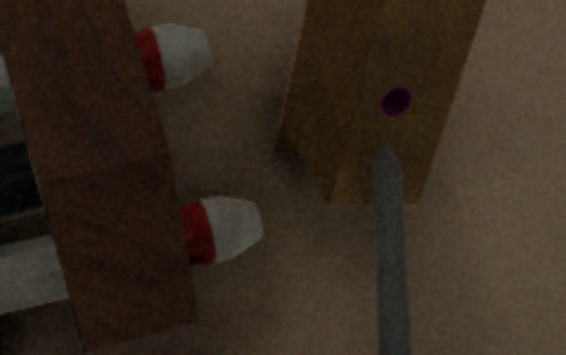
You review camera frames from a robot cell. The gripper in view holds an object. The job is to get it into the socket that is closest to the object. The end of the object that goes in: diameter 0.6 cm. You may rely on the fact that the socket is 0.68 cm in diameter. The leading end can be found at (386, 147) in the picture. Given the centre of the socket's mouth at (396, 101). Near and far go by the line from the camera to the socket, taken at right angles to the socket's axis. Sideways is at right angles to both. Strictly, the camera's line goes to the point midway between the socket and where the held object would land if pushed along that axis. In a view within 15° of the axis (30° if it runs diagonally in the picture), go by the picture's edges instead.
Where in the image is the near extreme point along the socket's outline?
(389, 91)

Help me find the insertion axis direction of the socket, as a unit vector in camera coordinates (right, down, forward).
[-0.31, -0.68, 0.66]

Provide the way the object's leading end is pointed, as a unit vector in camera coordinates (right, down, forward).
[0.03, -0.74, 0.67]

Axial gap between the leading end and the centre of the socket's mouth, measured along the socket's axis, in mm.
8.9 mm

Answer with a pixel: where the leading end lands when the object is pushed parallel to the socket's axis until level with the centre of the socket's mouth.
(371, 125)

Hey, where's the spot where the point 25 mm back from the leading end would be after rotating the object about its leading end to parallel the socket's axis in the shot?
(430, 217)

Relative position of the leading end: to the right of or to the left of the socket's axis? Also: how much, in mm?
7.2 mm left

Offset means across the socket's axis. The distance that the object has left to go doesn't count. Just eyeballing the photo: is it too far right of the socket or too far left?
It's too far left.

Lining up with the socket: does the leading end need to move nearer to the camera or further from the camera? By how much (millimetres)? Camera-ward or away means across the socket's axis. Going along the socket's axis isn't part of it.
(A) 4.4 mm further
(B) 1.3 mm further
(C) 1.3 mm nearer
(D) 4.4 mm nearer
C

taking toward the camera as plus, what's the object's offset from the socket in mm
-1.3 mm

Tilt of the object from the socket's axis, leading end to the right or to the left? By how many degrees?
18 deg right
